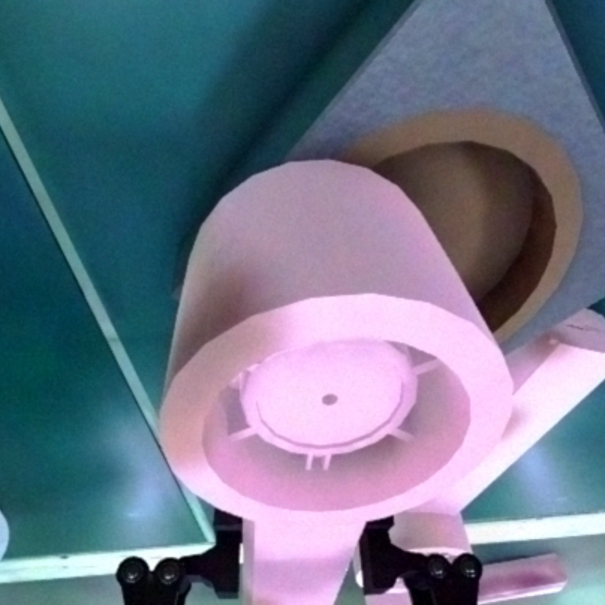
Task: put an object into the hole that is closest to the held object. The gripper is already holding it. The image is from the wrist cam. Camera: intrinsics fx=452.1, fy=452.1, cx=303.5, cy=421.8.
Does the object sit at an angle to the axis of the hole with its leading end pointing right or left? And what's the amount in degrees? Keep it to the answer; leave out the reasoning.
left, 1.5 degrees
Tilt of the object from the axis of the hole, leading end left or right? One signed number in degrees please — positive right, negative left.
-1.5
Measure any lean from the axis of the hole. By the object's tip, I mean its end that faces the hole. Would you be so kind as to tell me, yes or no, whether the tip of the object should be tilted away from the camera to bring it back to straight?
No
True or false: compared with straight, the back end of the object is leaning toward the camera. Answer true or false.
true
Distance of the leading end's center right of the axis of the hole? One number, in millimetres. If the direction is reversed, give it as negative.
-26.3
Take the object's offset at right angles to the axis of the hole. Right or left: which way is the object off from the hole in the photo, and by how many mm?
Left, 26.3 mm
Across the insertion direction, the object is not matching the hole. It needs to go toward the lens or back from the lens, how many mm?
Back from the lens, 9.2 mm.
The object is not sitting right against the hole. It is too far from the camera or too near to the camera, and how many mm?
Too near to the camera, by 9.2 mm.
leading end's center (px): (312, 292)
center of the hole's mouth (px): (419, 280)
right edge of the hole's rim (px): (555, 238)
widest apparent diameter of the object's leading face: 248 px
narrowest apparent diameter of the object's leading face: 219 px
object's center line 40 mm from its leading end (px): (331, 410)
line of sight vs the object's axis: 33.1 degrees
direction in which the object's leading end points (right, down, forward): [-0.08, -0.75, 0.66]
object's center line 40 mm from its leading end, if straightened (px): (331, 422)
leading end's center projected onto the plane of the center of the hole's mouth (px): (311, 284)
